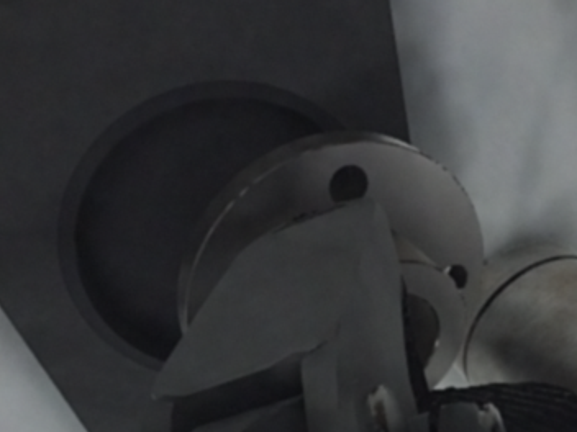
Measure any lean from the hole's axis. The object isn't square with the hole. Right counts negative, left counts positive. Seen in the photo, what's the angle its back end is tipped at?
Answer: -3°
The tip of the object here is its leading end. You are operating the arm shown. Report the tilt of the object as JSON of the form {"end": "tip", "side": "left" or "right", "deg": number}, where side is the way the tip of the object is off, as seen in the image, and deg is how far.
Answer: {"end": "tip", "side": "left", "deg": 3}
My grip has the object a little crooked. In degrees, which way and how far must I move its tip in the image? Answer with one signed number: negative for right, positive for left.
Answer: -3°
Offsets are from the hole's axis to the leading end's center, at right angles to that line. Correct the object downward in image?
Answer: Yes
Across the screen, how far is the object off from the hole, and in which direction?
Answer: 12.7 mm to the right
